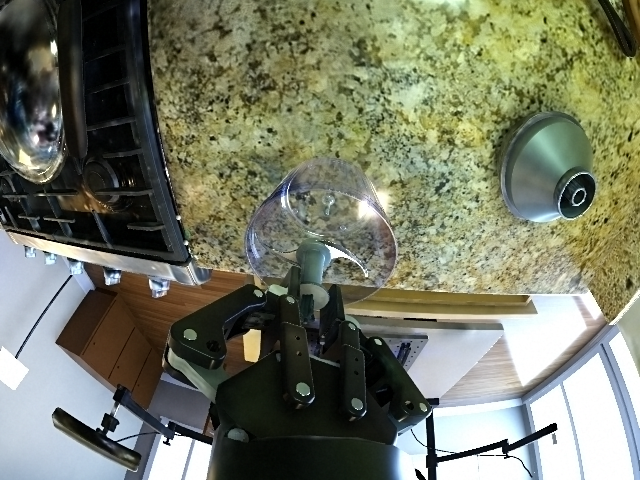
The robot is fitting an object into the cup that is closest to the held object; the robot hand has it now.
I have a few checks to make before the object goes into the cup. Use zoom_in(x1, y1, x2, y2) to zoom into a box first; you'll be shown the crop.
zoom_in(190, 110, 490, 410)
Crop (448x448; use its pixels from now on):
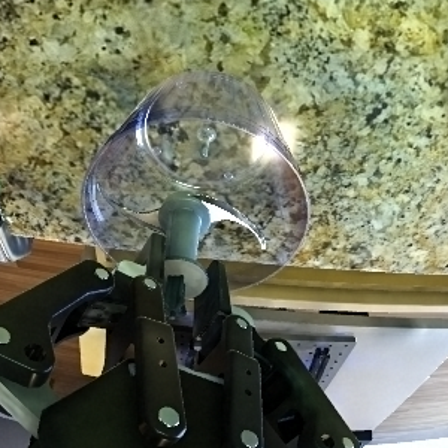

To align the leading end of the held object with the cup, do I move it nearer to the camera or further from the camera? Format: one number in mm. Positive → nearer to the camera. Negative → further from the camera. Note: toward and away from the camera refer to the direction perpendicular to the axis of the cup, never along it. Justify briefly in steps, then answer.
Leading end at (185, 209), cup at (193, 220)
Gap along the axis ≈ 1.8 mm
Pushed straight in, it lands at (185, 207)
Its miss has a component of 12.0 px nearer to the camera
Scale that way ≈ 1.3 px/mm
Offset = 12.0 / 1.3 = 9.2 mm
=> -9.2

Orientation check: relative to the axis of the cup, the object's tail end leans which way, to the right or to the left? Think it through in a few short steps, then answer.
Leading end at (185, 209)
50 mm back along its center line: (179, 270)
If it were straight, that would be at (173, 277)
The difference has a component of 5.1 px to the right
At about 2.13 px/mm, that's 5.1 / 2.13 = 2.4 mm
Its tail end leans asin(2.4 / 50) = 3° that way, so its leading end points to the left
=> Right

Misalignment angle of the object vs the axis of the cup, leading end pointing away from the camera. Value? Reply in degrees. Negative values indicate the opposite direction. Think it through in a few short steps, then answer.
If it were straight, the object would be seen about 41° from end-on
It's seen about 35° from end-on
Its tail end leans 41 - 35 = 6° nearer to the camera, so its leading end points further from the camera
=> 6

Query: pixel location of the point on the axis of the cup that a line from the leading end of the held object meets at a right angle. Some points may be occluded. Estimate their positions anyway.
(192, 222)

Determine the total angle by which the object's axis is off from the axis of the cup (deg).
7°
